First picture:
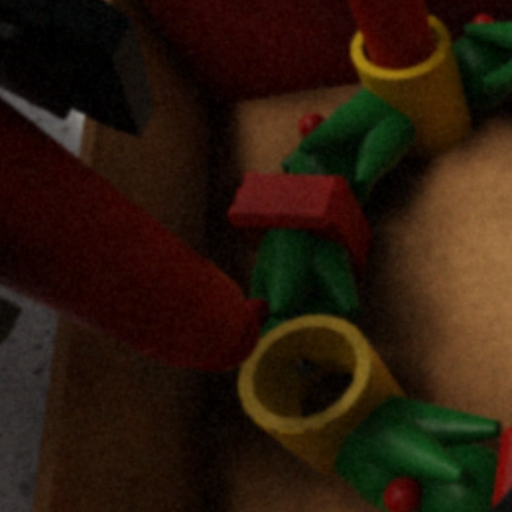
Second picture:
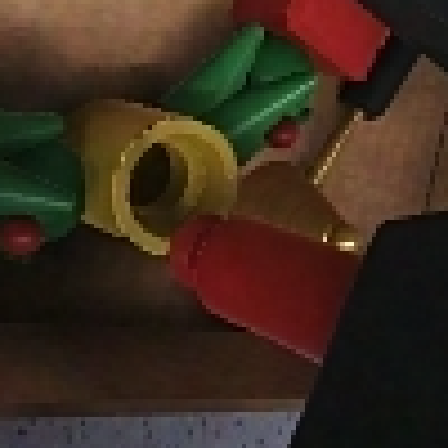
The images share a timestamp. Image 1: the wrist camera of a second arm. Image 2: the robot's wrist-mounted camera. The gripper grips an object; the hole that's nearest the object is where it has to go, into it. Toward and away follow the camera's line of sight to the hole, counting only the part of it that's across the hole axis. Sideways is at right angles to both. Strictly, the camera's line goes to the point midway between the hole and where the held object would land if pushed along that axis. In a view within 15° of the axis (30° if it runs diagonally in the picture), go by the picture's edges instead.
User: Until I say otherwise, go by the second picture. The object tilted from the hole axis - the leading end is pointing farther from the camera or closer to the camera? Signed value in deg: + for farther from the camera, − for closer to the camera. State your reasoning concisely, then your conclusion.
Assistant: If it were straight, the object would be seen about 33° from end-on
It's seen about 42° from end-on
Its rear end leans 42 - 33 = 9° farther from the camera, so its leading end points closer to the camera
Final answer: -9
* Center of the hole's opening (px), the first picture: (305, 370)
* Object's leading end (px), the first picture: (226, 338)
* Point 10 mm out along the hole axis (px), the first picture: (282, 345)
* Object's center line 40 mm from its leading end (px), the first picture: (44, 224)
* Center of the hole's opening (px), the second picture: (179, 187)
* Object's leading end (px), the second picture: (195, 247)
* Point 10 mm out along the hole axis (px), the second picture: (209, 198)
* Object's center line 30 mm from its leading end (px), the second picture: (326, 302)
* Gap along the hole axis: 12.6 mm
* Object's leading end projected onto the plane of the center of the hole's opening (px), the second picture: (158, 230)
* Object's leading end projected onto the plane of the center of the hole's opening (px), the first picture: (260, 370)
